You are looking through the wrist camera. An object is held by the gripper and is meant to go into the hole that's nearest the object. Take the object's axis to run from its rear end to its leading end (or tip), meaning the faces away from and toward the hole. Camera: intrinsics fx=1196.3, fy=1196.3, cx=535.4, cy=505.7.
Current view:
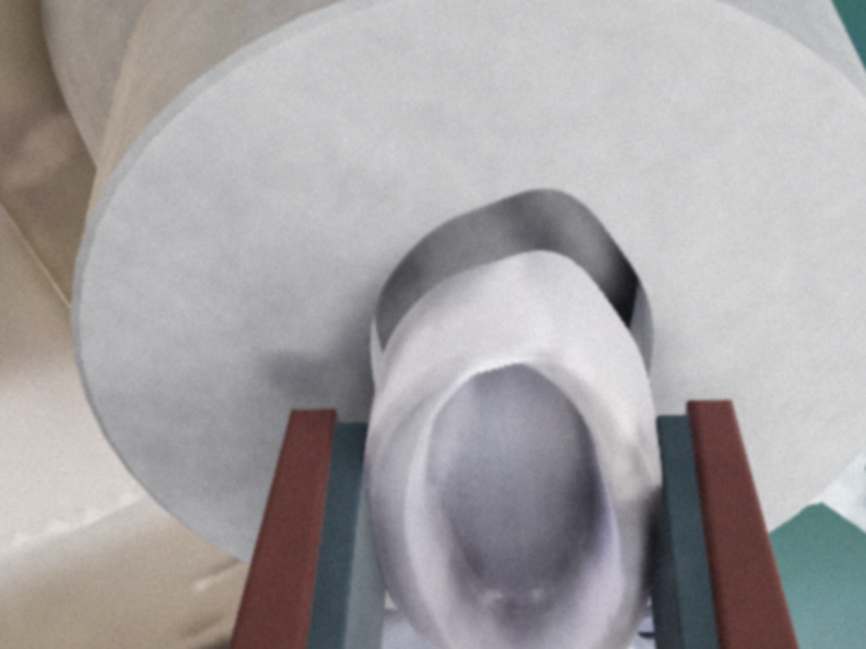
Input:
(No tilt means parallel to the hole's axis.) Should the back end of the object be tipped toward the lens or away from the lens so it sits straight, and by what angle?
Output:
Away from the lens, 2°
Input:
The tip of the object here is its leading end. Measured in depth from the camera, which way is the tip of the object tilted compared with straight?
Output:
Away from the camera
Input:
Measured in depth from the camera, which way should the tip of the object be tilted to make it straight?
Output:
Toward the camera
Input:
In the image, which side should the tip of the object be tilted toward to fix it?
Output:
Left
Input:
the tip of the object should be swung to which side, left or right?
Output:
left
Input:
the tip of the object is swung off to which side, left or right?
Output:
right
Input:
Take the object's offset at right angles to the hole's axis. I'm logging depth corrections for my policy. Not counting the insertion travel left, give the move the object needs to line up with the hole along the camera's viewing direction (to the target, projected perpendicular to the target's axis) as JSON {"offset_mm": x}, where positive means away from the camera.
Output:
{"offset_mm": -2.0}
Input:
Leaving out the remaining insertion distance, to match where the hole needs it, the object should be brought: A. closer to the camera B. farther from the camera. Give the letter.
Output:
A
